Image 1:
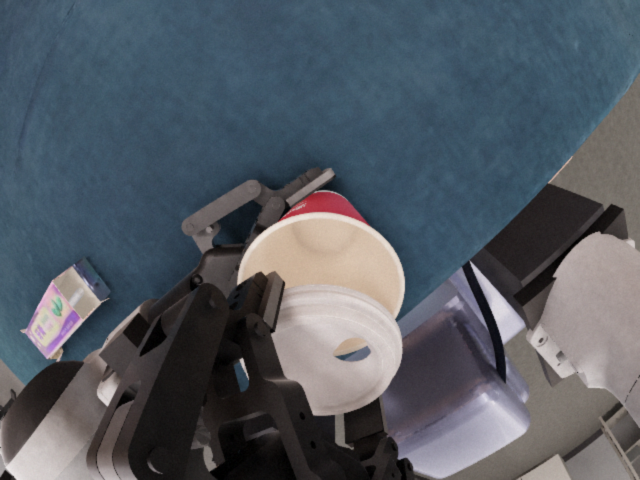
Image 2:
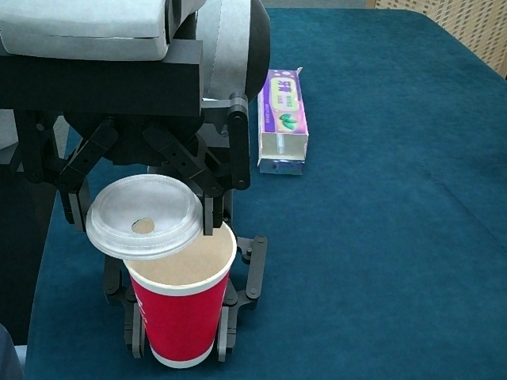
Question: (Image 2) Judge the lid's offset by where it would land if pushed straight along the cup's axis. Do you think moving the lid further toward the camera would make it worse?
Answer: No

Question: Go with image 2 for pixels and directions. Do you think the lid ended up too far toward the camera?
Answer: No

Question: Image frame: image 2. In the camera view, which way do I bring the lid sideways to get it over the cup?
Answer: To the right

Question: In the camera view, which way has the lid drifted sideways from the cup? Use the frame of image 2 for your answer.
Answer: To the left
